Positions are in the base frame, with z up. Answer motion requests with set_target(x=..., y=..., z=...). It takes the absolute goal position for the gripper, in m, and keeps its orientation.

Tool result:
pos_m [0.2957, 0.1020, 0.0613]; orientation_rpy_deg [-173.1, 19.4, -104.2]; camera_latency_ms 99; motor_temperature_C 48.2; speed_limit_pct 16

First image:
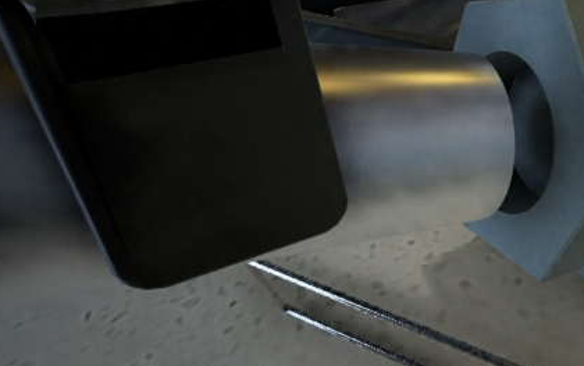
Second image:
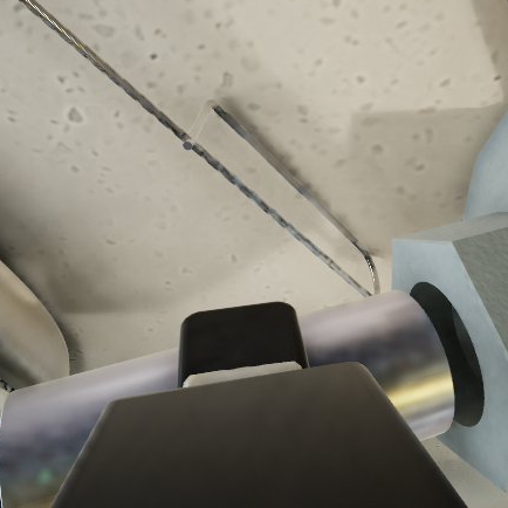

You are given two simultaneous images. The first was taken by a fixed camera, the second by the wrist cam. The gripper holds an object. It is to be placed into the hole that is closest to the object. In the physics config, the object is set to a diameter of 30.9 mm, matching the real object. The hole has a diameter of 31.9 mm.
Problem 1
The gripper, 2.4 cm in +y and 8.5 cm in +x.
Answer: set_target(x=0.3807, y=0.1260, z=0.0613)
